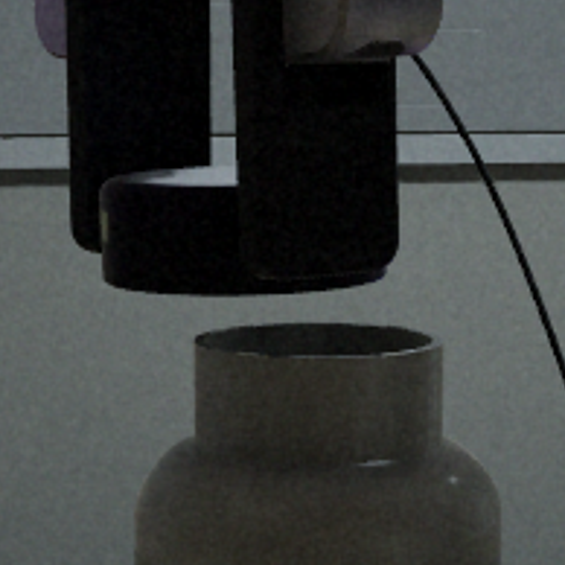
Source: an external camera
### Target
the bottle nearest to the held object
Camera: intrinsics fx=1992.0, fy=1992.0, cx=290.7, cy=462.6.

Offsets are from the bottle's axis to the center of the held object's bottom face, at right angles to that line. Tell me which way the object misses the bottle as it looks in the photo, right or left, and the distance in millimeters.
Left, 10 millimeters
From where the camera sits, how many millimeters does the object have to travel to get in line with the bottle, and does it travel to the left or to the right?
10 mm, to the right
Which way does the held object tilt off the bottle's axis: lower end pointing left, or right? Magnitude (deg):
1° right
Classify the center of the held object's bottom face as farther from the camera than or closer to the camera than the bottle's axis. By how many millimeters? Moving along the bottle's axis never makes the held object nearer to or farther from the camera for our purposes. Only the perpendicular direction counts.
Can't tell exactly from this view: somewhere between 10 mm farther and 22 mm farther. I'd look again from closer, or from another side.
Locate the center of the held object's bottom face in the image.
(244, 278)
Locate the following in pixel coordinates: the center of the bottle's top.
(318, 339)
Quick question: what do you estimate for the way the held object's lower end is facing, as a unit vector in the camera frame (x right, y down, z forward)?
[0.02, 0.98, 0.21]
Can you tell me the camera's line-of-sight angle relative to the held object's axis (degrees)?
83
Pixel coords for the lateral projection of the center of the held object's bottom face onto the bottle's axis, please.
(318, 288)
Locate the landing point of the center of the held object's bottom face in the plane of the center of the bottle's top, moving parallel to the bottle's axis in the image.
(245, 326)
